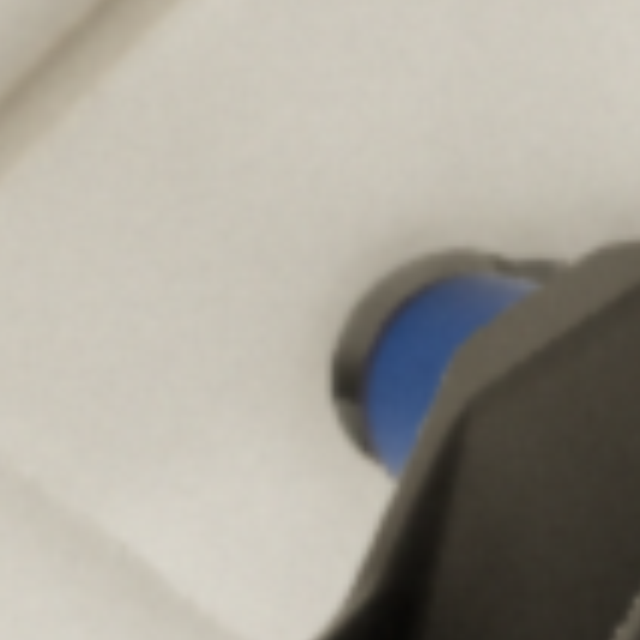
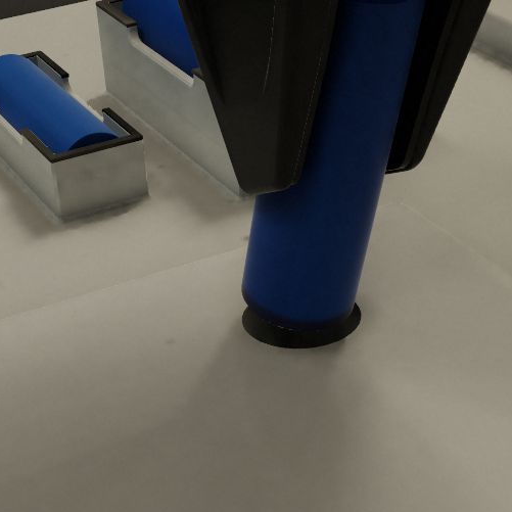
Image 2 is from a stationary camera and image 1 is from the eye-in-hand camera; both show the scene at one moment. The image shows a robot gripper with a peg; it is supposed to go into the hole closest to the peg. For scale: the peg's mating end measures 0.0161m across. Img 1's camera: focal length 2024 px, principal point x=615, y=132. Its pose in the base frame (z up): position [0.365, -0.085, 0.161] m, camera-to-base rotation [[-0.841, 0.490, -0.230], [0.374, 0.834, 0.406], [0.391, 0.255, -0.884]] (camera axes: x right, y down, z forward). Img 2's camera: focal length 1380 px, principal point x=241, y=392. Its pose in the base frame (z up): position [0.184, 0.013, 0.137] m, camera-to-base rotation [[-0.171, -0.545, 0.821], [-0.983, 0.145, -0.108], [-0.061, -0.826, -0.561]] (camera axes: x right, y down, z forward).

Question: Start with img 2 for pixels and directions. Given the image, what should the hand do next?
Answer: Tilt the peg's rear end 11 degrees to the left and 9 degrees away from the viewer, pivoting on its leading end. Then push it straight in.
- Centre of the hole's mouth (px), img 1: x=449, y=366
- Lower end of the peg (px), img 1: x=466, y=388
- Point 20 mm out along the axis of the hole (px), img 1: x=553, y=483
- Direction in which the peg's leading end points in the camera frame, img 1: [-0.47, -0.02, 0.88]
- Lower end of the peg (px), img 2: x=297, y=296
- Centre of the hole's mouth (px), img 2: x=301, y=316
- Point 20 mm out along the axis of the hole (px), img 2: x=295, y=188
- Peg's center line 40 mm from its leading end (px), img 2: x=349, y=43
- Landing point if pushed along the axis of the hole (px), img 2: x=298, y=316
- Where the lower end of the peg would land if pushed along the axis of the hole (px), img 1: x=451, y=371

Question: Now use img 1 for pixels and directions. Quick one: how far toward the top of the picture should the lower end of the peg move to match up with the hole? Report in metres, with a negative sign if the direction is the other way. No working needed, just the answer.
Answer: +0.0004

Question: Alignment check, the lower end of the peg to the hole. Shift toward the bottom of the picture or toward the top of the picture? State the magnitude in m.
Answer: Up, 0.0004 m
